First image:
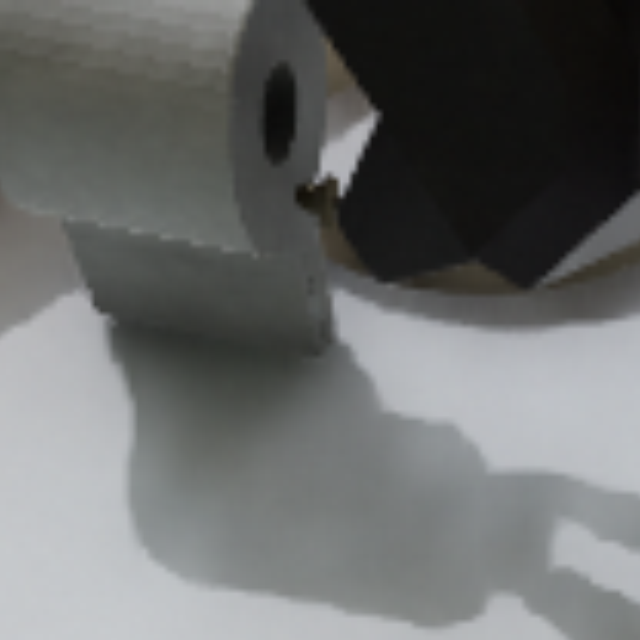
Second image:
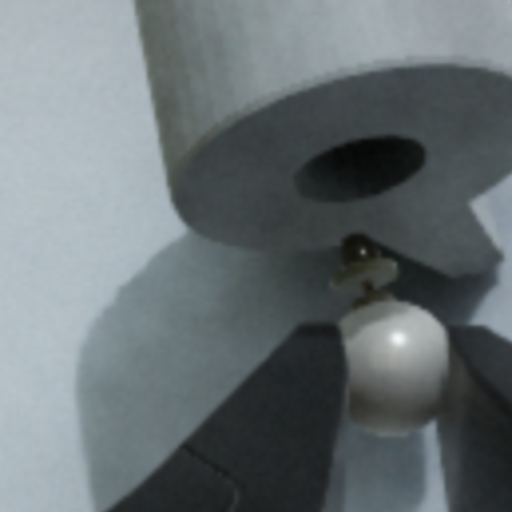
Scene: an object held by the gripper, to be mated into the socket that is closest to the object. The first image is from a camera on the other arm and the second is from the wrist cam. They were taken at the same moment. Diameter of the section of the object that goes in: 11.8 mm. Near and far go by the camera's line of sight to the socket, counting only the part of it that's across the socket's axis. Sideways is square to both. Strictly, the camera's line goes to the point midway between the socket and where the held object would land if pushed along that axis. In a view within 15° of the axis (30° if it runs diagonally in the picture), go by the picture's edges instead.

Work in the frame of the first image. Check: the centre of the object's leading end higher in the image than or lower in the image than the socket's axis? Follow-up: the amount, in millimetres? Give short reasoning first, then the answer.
Leading end at (296, 194), socket at (279, 114)
Gap along the axis ≈ 2.3 mm
Pushed straight in, it lands at (280, 191)
Its miss has a component of 76.0 px down in the image
Scale that way ≈ 8.13 px/mm
Offset = 76.0 / 8.13 = 9.3 mm
Answer: Lower, 9.3 mm

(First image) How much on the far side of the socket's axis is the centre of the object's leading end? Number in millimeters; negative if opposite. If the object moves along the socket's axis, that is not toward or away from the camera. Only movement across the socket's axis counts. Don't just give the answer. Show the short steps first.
The first image: leading end at (296, 194), socket at (279, 114)
The second image: leading end at (353, 236), socket at (359, 171)
Let g be the gap along the axis, d the offset away from the first image's camera, and s the offset downward in the first image
s ≈ 9.4 mm
In the first image it looks 3.0 mm out along the axis: 0.93 g + 0.36 d = 3.0
In the second image it looks -2.2 mm across the axis (right is positive): 0.88 d - 0.47 s = -2.2
Solving: g = 2.3 mm, d = 2.5 mm
Answer: 2.5

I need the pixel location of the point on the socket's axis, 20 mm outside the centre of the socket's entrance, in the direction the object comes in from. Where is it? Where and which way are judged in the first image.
(420, 140)

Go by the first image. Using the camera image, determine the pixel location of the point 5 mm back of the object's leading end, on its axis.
(331, 202)

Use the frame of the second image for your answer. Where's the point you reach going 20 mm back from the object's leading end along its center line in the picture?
(406, 427)

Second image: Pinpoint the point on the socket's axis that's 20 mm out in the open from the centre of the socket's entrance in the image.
(411, 373)

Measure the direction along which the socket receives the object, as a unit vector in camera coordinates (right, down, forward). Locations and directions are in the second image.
[-0.20, -0.92, 0.35]

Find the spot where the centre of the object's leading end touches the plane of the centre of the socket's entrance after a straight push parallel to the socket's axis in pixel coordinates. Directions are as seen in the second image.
(348, 215)
